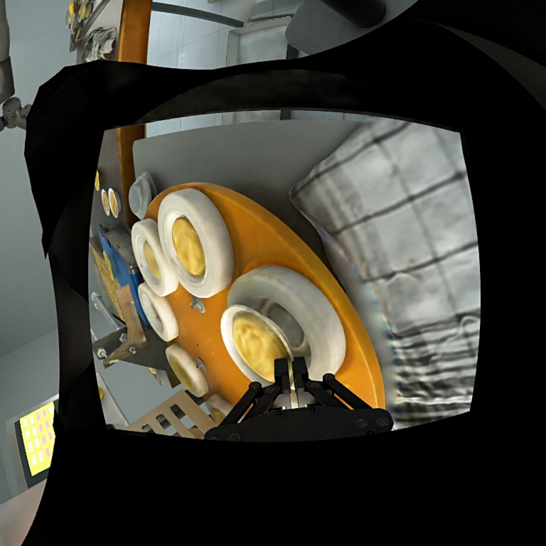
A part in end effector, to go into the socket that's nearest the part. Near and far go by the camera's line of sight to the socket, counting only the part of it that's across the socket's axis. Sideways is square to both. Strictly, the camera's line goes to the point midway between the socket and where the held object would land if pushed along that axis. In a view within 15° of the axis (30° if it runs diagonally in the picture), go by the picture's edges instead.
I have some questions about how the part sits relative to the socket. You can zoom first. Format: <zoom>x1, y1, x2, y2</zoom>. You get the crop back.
<zoom>220, 260, 360, 400</zoom>
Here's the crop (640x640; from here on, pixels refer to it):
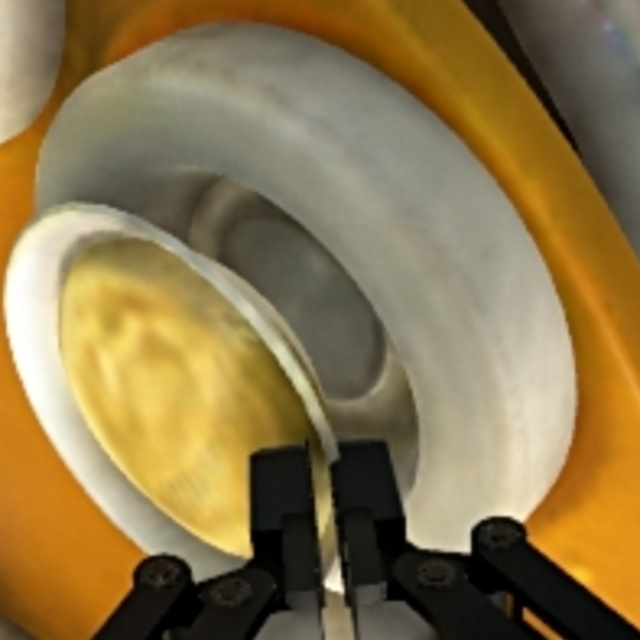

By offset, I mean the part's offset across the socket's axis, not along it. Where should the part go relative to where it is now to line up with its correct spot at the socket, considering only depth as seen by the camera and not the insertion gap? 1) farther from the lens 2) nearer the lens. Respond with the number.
2

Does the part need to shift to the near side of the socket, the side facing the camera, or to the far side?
near

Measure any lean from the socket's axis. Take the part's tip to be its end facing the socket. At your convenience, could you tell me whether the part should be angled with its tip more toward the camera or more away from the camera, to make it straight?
Toward
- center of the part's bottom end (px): (218, 374)
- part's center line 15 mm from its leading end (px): (155, 420)
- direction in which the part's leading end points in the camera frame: [0.65, -0.34, 0.68]
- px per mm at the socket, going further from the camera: 3.3
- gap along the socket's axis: 2.4 mm
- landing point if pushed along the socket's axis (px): (228, 366)
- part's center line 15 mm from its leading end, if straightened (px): (154, 421)
